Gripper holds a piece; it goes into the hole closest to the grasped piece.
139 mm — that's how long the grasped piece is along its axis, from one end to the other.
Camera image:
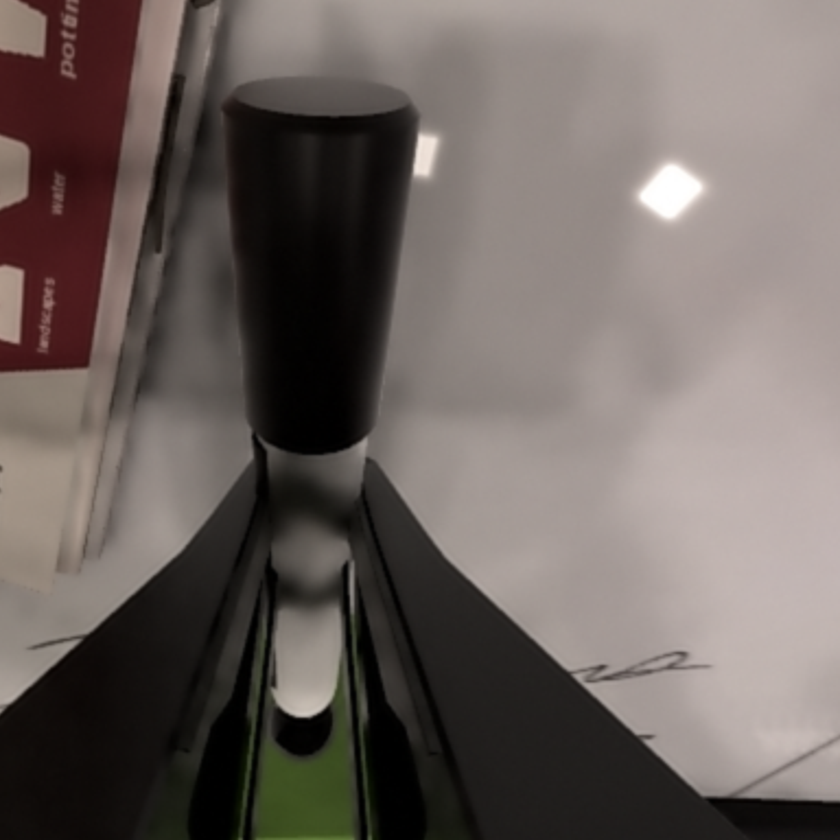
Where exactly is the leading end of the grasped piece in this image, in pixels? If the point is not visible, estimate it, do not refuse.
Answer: x=303, y=679
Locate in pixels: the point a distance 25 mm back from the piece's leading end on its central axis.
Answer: x=305, y=633
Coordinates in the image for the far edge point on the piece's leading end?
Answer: x=305, y=642
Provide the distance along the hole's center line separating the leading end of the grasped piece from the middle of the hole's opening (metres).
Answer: 0.032
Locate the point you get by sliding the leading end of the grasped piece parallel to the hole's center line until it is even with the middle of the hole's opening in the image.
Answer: x=301, y=728
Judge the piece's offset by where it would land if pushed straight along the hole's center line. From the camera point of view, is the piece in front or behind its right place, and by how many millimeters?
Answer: In front, 2 mm
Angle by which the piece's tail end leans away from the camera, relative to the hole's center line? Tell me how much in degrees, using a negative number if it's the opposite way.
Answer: -2
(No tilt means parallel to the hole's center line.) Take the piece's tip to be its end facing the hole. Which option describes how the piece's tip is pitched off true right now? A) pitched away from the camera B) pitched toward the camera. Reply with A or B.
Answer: A
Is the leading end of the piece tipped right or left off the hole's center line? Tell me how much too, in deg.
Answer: 0 deg
